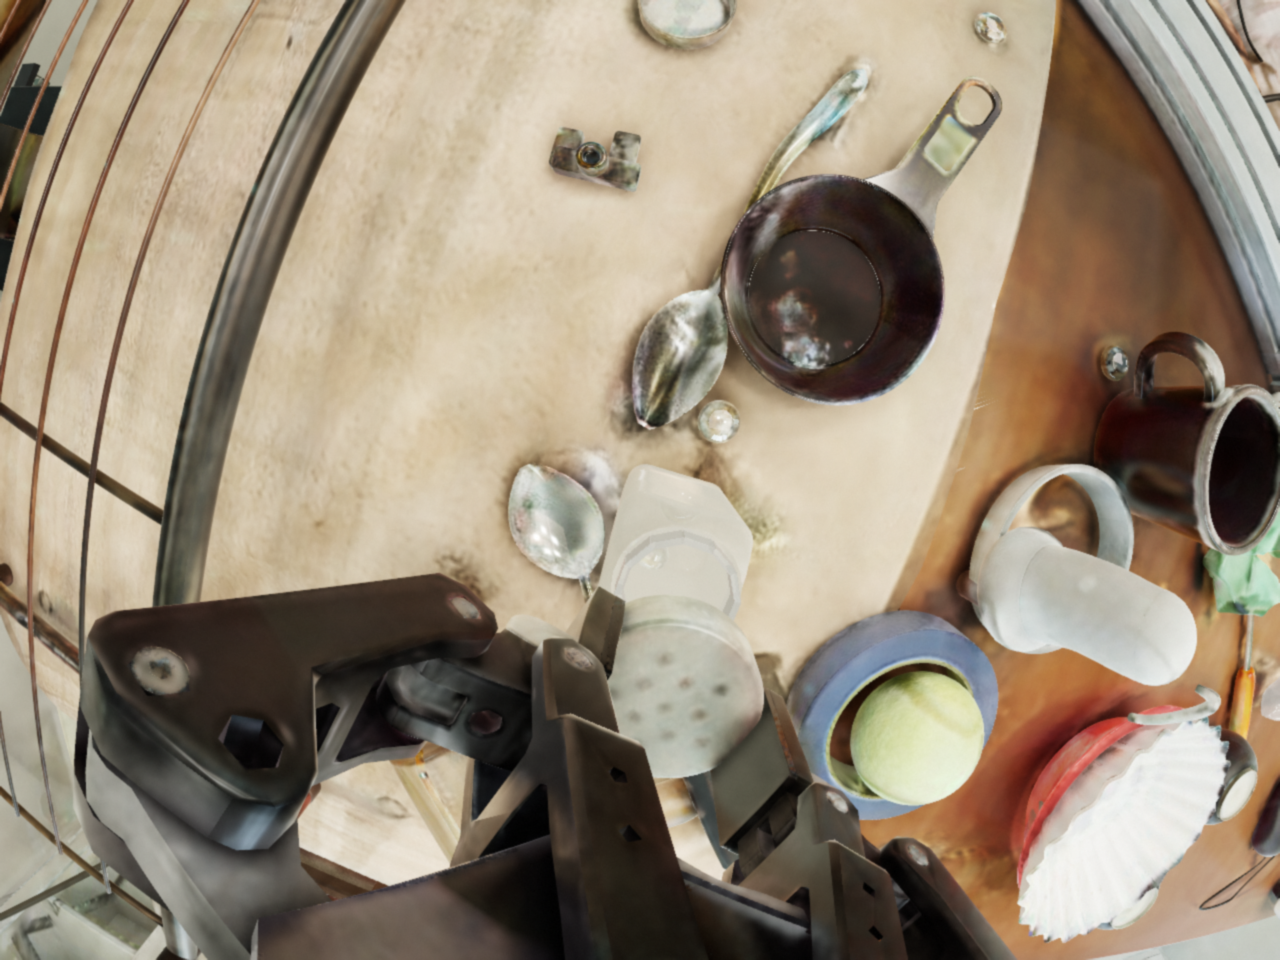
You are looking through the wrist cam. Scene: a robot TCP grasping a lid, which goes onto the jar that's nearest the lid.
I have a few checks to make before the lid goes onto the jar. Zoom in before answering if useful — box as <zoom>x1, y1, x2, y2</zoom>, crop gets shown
<zoom>480, 520, 780, 820</zoom>
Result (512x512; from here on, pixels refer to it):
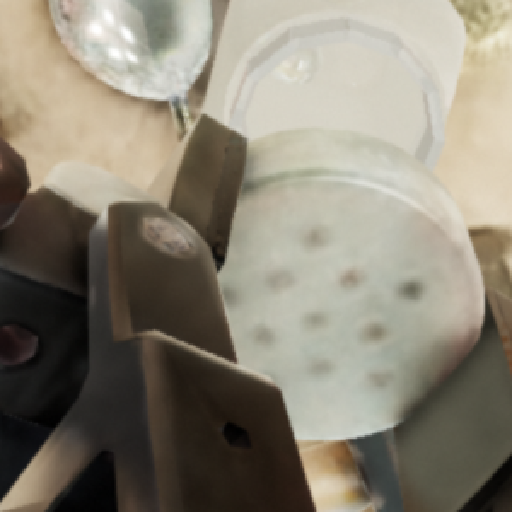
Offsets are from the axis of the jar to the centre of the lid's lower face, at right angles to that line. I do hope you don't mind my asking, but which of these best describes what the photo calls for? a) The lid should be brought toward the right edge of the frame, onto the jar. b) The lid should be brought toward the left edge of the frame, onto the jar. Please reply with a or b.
a
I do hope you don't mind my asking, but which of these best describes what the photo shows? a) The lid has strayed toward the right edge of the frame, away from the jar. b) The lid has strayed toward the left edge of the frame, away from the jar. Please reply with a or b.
b
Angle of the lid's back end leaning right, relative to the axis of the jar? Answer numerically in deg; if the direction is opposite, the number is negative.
-1.4
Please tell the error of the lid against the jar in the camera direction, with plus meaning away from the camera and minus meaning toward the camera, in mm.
+6.4 mm
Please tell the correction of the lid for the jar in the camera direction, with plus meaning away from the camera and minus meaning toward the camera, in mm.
-6.4 mm
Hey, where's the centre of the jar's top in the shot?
[338, 134]
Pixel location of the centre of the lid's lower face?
[319, 260]
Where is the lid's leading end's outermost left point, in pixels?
[170, 270]
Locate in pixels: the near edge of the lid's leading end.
[304, 121]
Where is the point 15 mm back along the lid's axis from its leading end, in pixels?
[319, 314]
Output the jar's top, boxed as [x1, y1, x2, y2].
[230, 30, 444, 232]
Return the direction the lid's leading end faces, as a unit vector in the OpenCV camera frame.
[0.03, -0.17, 0.98]
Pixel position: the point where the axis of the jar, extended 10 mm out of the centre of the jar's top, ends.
[341, 156]
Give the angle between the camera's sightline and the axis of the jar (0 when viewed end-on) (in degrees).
20.2°
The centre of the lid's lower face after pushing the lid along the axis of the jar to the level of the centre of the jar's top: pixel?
[313, 173]
